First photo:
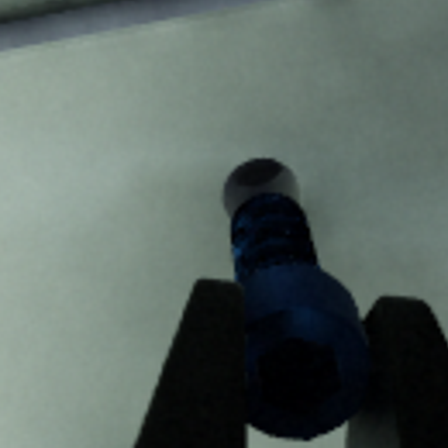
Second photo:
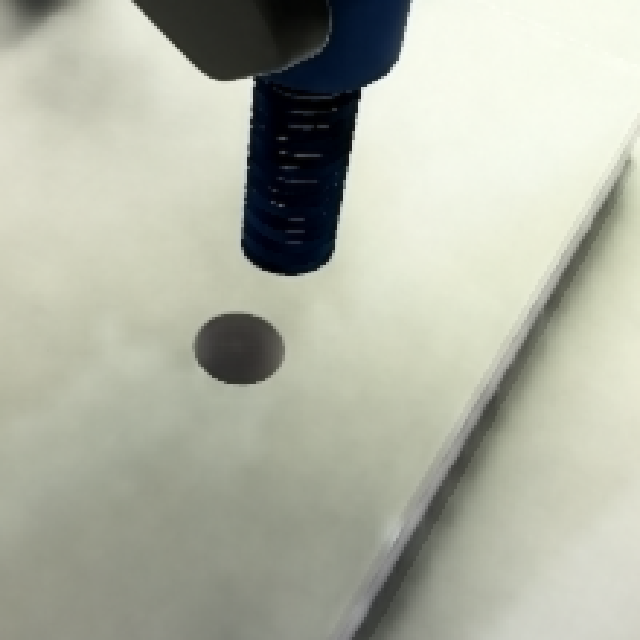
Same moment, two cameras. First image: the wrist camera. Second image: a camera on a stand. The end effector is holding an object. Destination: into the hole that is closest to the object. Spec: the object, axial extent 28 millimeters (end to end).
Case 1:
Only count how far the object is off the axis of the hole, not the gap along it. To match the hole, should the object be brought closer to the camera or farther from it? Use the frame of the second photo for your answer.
Farther
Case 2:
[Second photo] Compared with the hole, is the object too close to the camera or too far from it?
Too close
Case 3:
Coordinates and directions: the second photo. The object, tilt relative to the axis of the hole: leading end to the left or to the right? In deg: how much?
Right, 1°
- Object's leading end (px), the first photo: (268, 226)
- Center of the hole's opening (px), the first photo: (262, 195)
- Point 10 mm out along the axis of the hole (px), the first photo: (270, 230)
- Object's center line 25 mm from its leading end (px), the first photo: (293, 354)
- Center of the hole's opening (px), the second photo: (239, 347)
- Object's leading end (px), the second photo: (287, 245)
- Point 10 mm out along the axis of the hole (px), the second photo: (247, 280)
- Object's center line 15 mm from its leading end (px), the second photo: (305, 103)
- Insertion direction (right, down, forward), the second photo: [-0.11, 0.62, 0.78]
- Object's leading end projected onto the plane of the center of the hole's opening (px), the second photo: (269, 361)
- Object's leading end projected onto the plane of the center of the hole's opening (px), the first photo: (255, 168)
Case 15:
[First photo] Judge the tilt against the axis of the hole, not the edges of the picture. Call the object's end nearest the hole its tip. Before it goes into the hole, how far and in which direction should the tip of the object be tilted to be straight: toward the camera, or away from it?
2° away from the camera
